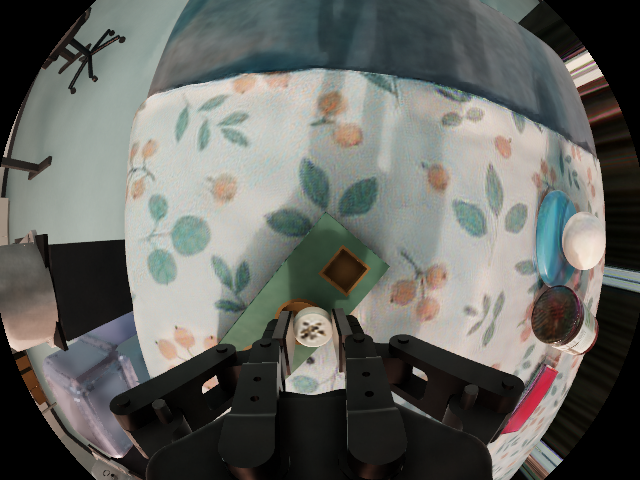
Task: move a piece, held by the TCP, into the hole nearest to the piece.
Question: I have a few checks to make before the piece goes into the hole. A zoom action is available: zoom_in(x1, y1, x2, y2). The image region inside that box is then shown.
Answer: zoom_in(240, 250, 380, 390)
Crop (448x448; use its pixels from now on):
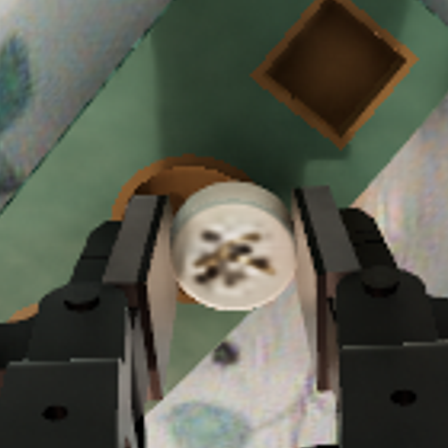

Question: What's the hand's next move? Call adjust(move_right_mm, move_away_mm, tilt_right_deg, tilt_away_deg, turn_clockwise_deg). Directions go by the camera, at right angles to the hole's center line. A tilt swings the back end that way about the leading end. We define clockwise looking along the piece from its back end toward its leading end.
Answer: adjust(-8.3, 1.9, 0, 0, 0)
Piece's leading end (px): (233, 236)
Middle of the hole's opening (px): (192, 232)
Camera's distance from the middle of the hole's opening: 15.0 cm
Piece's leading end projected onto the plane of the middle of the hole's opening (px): (233, 226)
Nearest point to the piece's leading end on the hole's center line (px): (190, 241)
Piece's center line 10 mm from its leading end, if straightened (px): (234, 257)
